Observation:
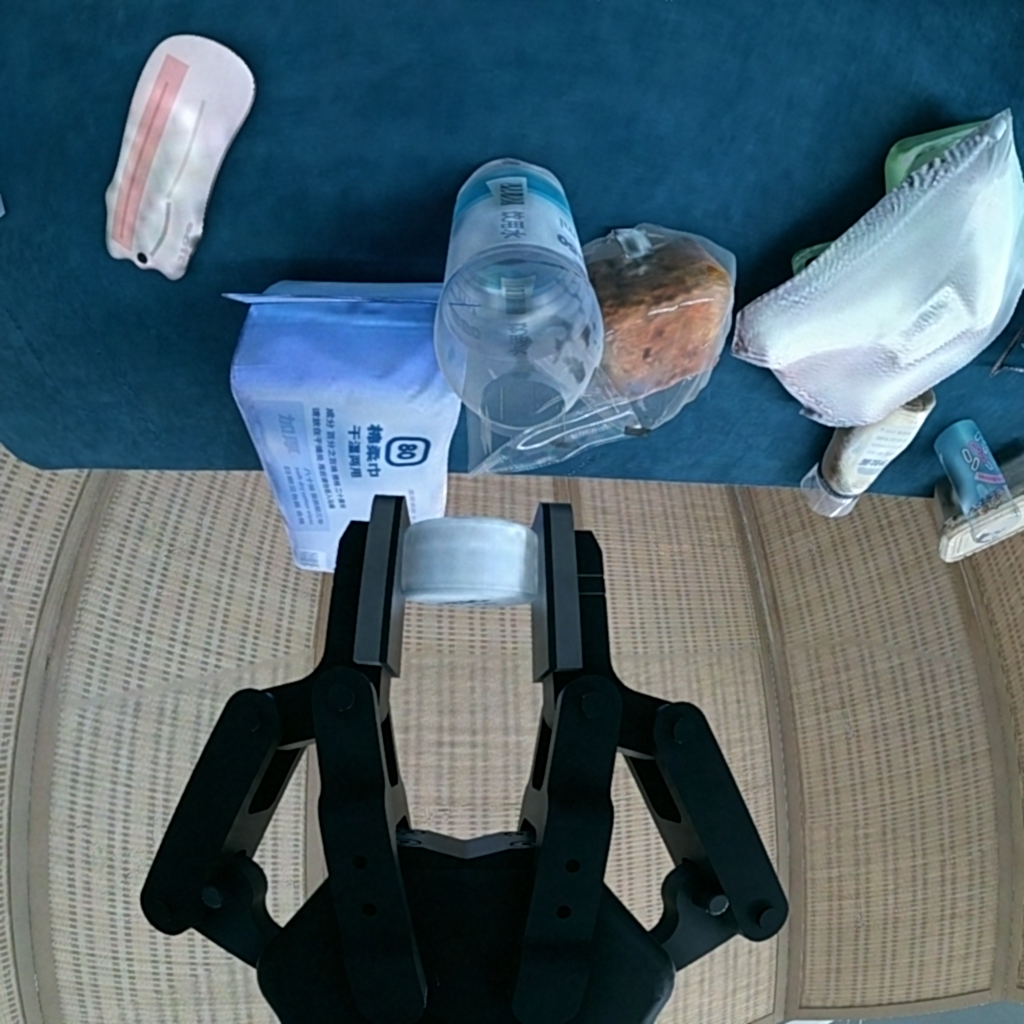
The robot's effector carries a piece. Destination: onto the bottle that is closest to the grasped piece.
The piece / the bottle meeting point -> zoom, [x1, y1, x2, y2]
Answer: [210, 320, 590, 700]
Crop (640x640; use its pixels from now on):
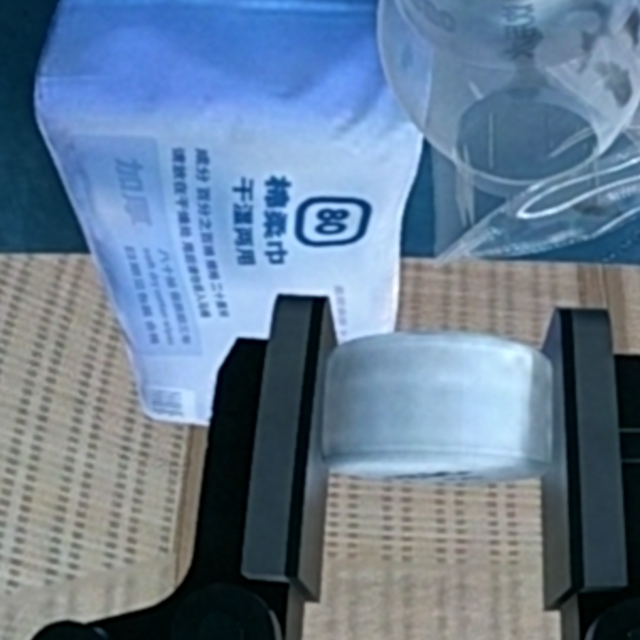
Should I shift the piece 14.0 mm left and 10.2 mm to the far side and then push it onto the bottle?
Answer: Not yet. That move goes the wrong way. Swing the piece's tail end 2 degrees right and 15 degrees to the near side, pivoting on its leading end. Shift the piece 14.0 mm right and 10.2 mm to the far side. Then push it straight on.
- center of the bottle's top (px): x=529, y=207
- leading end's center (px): x=439, y=357
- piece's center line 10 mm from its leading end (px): x=437, y=429
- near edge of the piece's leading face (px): x=430, y=327
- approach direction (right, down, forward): [-0.03, -0.86, 0.51]
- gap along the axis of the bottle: 33.5 mm
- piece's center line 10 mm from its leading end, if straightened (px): x=438, y=424
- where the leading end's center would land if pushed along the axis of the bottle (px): x=443, y=169
